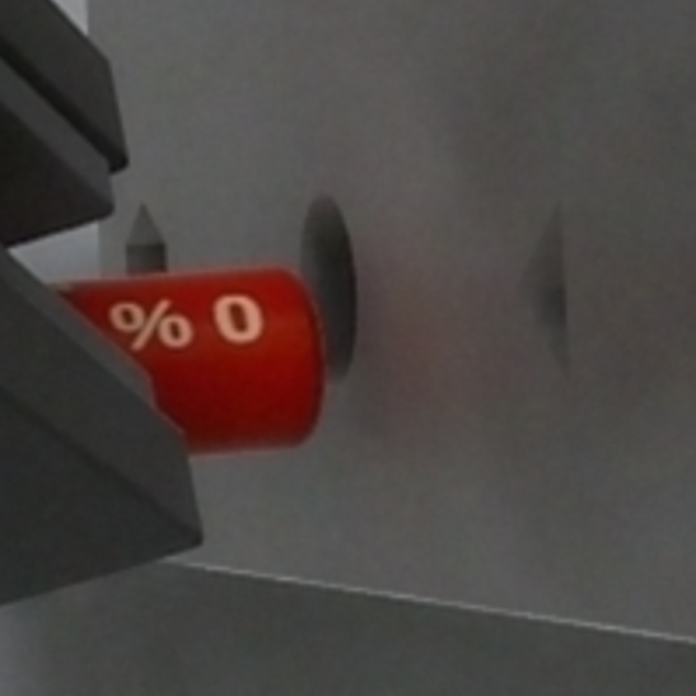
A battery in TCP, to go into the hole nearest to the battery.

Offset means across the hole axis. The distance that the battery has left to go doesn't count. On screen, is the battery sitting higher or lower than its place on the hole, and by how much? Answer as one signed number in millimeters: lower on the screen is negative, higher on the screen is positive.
-3.6 mm
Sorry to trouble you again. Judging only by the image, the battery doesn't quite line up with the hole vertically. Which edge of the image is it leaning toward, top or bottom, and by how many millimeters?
Bottom, 3.6 mm
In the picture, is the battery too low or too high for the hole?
It's too low in the picture.
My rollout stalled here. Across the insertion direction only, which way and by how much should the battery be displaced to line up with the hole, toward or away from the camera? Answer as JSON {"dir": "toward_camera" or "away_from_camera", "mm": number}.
{"dir": "away_from_camera", "mm": 2.1}
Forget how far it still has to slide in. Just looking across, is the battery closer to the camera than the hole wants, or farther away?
closer
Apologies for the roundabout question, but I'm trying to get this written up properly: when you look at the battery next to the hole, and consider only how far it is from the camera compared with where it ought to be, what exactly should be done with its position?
Move it farther from the camera
